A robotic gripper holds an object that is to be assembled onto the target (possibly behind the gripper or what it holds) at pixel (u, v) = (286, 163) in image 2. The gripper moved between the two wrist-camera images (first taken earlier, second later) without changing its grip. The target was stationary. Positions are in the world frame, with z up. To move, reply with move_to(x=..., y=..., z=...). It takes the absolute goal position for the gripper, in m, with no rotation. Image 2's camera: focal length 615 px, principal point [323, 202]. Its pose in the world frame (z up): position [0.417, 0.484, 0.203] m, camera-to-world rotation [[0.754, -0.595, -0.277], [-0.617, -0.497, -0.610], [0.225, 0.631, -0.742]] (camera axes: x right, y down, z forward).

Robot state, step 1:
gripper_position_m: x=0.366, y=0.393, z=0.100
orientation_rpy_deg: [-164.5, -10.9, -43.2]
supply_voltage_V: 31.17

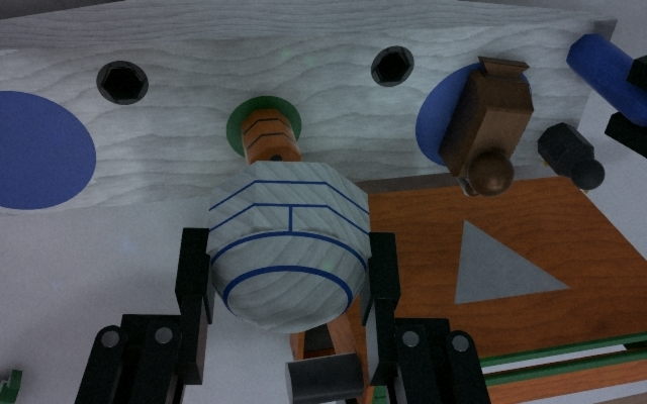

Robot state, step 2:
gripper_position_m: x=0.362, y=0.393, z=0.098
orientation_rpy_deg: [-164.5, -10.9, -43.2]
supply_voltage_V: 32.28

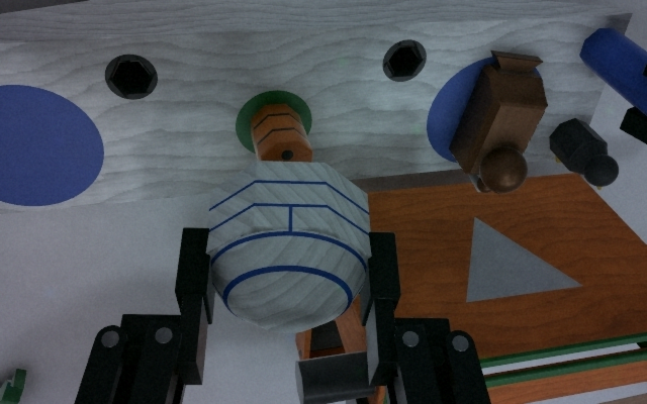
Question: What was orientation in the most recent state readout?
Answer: [-164.5, -10.9, -43.2]
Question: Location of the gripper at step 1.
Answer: x=0.366, y=0.393, z=0.100
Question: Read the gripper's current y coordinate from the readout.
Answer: 0.393
